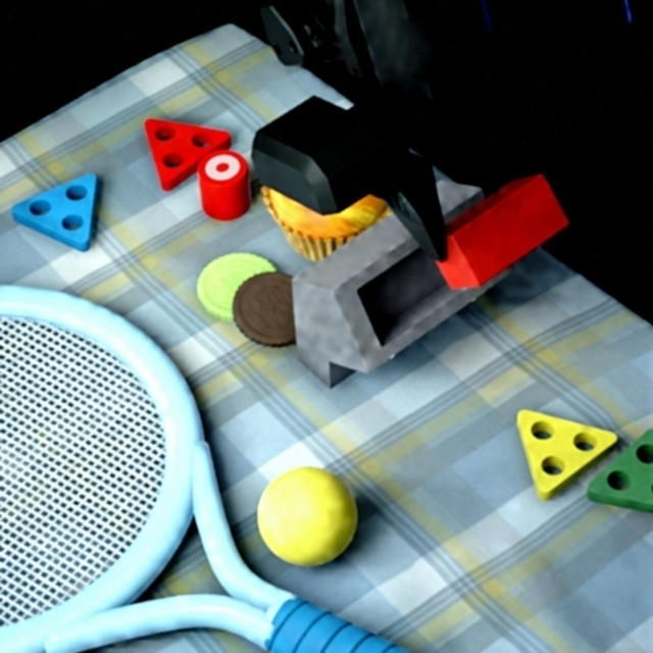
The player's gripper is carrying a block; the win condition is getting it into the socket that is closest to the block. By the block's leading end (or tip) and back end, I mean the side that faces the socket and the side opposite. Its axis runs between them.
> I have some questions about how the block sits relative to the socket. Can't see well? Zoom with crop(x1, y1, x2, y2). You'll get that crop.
crop(250, 50, 600, 400)
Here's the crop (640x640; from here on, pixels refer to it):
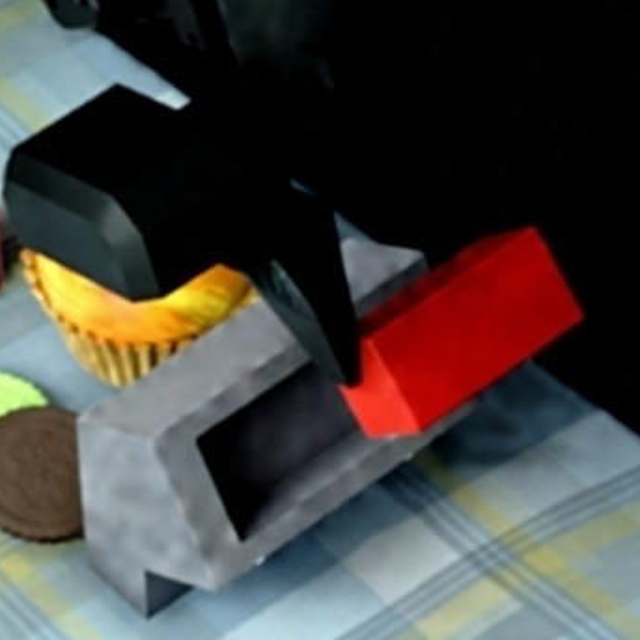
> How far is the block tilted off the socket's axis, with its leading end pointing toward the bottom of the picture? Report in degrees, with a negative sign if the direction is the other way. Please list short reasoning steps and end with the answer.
Leading end at [426, 336]
20 mm back along its center line: [461, 331]
If it were straight, that would be at [470, 345]
The difference has a component of 12.0 px toward the top of the picture
At about 3.82 px/mm, that's 12.0 / 3.82 = 3.1 mm
Its back end leans asin(3.1 / 20) = 9° that way, so its leading end points toward the bottom of the picture
Answer: +9
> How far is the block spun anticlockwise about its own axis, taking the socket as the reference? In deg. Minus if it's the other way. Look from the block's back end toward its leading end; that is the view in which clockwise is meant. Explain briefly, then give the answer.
Across its leading end, its midline runs from [400, 290] to [451, 382]
Matched to the socket, that would run from [400, 290] to [451, 382]
So it's rolled about 0°
Answer: 0
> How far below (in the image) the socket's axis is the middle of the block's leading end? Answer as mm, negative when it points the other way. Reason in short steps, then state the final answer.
Leading end at [426, 336], socket at [307, 430]
Gap along the axis ≈ 23.8 mm
Pushed straight in, it lands at [374, 326]
Its miss has a component of 116.3 px toward the top of the picture
Scale that way ≈ 3.69 px/mm
Offset = 116.3 / 3.69 = 31.5 mm
Answer: -31.5
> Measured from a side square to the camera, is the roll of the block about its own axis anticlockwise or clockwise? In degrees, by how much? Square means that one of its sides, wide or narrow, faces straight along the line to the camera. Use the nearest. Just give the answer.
Anticlockwise, 23 degrees
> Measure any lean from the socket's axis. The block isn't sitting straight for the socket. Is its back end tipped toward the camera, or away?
Toward
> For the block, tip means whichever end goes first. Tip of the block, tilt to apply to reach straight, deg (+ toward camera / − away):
10°
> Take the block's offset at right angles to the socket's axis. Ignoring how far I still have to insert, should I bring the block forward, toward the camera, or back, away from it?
I should bring it forward.
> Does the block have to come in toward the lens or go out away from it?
in
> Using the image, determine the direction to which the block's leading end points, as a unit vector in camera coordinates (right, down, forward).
[-0.40, 0.03, 0.92]
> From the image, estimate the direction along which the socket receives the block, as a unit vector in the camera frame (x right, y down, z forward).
[-0.53, -0.15, 0.84]
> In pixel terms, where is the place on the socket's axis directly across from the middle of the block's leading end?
[357, 442]
